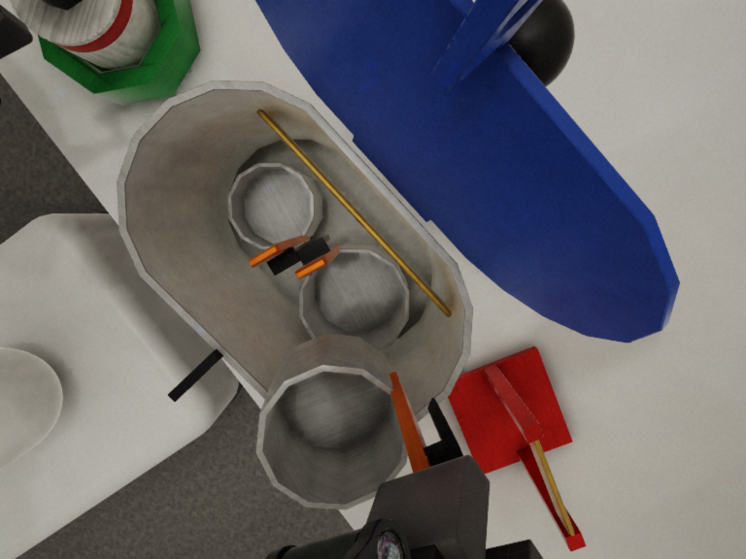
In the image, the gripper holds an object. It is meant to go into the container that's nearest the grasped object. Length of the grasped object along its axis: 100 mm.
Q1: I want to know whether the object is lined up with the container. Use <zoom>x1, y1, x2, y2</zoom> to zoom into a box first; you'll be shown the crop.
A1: <zoom>70, 109, 520, 559</zoom>
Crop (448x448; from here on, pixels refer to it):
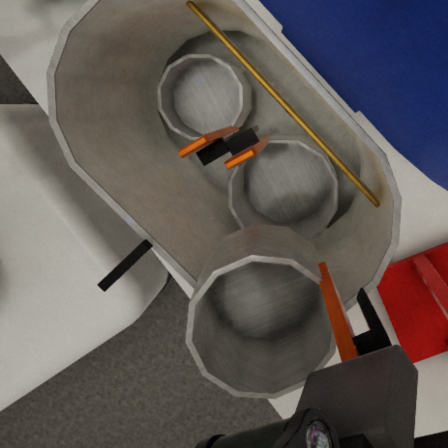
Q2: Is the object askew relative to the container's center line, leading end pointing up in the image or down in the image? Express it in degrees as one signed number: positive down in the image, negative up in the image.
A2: 1
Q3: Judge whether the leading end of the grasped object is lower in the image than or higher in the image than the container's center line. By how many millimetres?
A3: Lower, 20 mm
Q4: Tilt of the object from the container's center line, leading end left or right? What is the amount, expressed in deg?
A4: Left, 5 deg
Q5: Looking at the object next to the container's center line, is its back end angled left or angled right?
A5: Right
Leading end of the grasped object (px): (264,283)
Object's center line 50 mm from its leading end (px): (262,354)
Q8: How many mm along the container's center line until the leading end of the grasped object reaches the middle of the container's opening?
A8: Can't tell exactly when looking along the axis: about 63 to 88 mm. A side view would settle it.
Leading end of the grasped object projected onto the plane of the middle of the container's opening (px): (277,231)
